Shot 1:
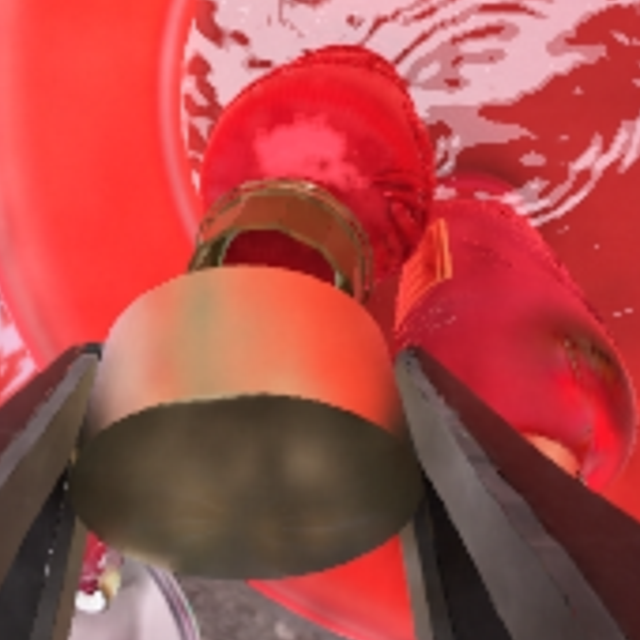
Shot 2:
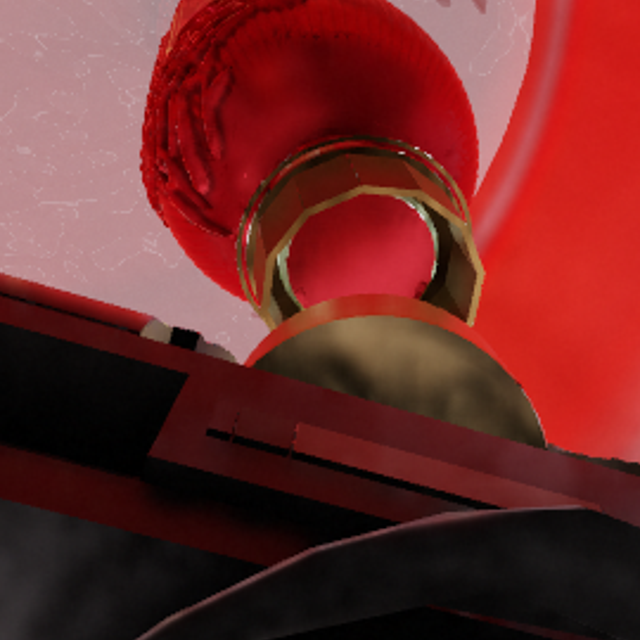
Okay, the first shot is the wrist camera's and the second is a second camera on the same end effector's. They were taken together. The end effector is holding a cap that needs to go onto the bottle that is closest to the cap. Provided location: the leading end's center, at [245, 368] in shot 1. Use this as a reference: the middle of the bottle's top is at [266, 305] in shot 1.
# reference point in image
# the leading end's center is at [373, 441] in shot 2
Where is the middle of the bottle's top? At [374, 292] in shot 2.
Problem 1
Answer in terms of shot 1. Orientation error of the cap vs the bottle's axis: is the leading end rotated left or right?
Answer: left
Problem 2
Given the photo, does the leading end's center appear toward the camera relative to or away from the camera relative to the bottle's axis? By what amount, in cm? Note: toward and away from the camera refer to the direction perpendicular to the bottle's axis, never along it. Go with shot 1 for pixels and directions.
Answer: 1.09 cm toward
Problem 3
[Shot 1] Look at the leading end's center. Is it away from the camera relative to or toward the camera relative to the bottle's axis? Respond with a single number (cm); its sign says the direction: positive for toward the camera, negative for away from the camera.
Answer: 1.09
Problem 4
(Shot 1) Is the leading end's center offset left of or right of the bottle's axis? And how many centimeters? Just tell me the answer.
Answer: 0.07 cm right
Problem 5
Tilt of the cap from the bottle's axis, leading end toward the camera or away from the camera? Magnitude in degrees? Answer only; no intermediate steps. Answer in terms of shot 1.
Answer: 9° toward
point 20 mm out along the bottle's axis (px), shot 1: [245, 358]
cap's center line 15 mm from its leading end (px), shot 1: [245, 453]
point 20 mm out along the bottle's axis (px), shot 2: [396, 343]
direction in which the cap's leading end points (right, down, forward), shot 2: [-0.07, -0.19, 0.98]
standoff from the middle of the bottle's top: 3.53 cm
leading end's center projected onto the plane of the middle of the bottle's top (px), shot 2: [339, 336]
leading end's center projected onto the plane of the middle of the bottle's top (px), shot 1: [284, 268]
